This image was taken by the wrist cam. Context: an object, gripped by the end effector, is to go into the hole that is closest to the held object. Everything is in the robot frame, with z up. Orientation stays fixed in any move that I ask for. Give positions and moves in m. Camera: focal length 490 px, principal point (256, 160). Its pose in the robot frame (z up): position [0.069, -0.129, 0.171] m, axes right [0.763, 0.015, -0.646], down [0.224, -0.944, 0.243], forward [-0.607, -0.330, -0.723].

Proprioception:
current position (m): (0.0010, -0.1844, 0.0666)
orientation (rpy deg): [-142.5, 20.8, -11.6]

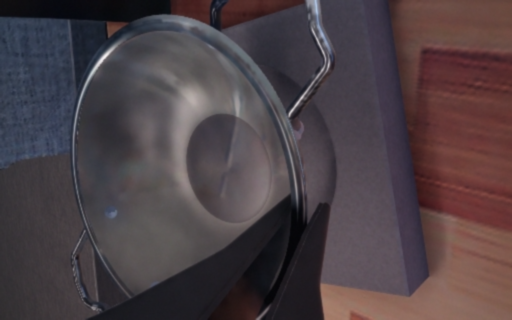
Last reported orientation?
[-142.5, 20.8, -11.6]
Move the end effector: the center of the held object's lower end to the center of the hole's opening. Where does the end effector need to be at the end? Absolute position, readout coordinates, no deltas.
(-0.0165, -0.1941, 0.0301)
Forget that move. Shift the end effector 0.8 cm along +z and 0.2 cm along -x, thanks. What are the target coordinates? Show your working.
Now at (0.0010, -0.1844, 0.0666)
Move by (-0.0020, 0.0000, 0.0080)
x: 0.0010 - 0.0020 = -0.0010
y: -0.1844 + 0.0000 = -0.1844
z: 0.0666 + 0.0080 = 0.0746
Final answer: (-0.0010, -0.1844, 0.0746)
